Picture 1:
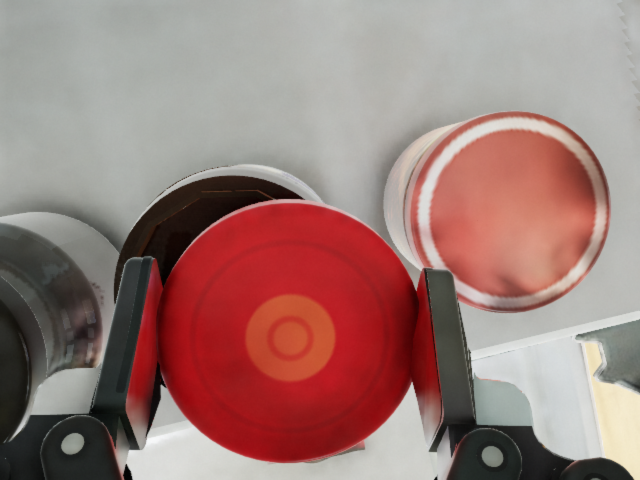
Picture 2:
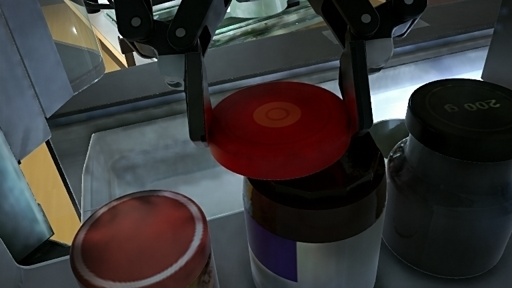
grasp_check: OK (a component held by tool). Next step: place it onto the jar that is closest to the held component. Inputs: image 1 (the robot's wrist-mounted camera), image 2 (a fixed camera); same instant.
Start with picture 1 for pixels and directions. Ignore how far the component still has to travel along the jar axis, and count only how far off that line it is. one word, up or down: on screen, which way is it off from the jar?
down
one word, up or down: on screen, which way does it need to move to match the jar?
up
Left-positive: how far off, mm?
-14.9 mm
